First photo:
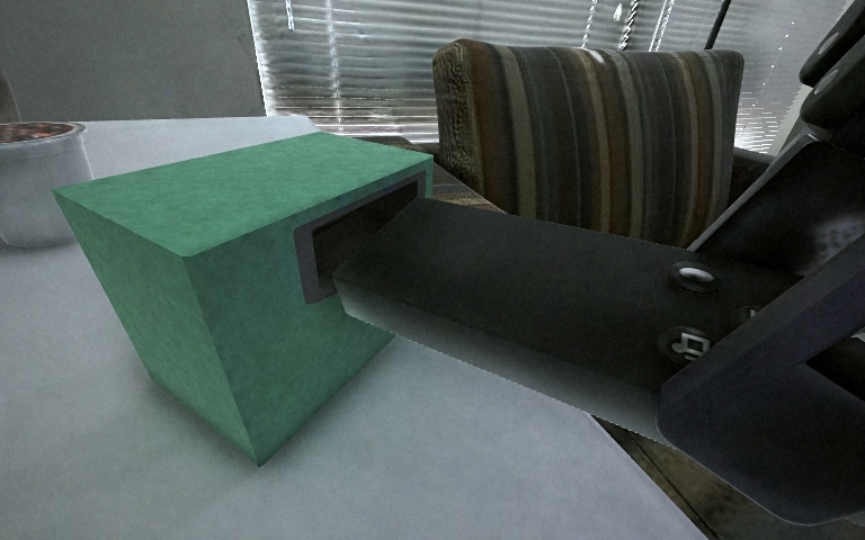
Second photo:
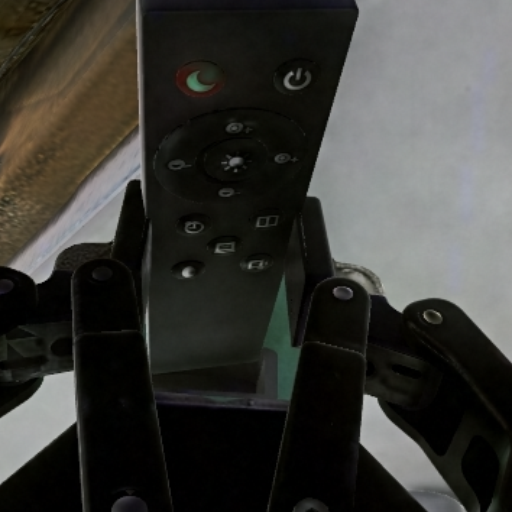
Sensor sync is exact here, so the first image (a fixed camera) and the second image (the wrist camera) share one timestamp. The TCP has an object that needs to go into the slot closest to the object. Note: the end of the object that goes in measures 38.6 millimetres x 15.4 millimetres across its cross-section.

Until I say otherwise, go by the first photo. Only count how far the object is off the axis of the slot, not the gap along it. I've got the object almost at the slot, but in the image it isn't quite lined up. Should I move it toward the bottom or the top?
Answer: top
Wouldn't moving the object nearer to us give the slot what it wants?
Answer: Yes
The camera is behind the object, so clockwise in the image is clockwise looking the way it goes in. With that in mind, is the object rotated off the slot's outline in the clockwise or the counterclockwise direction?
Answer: It's rotated off in the counterclockwise direction.
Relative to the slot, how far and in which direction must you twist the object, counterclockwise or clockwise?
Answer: Twist it 11° clockwise.
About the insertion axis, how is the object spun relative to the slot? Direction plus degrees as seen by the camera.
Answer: CCW 11°
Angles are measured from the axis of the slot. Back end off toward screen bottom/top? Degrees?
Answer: Toward screen top, 3°
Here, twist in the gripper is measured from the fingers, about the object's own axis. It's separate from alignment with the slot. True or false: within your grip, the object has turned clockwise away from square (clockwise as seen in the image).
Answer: False
